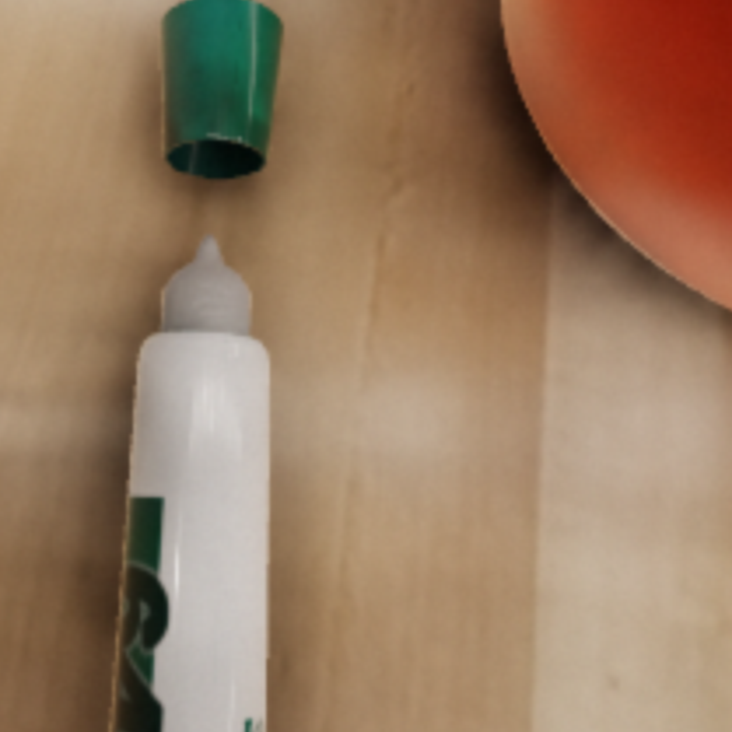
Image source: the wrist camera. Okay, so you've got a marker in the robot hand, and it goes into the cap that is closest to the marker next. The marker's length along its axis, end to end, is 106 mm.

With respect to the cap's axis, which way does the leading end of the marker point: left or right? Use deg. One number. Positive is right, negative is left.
0
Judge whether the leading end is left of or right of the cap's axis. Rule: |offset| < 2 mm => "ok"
ok
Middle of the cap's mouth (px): (215, 160)
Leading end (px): (209, 236)
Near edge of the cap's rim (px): (216, 139)
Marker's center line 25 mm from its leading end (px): (201, 420)
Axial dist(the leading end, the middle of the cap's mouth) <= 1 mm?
No
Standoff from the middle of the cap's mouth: 11.6 mm
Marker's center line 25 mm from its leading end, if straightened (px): (200, 420)
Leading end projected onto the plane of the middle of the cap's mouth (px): (212, 159)
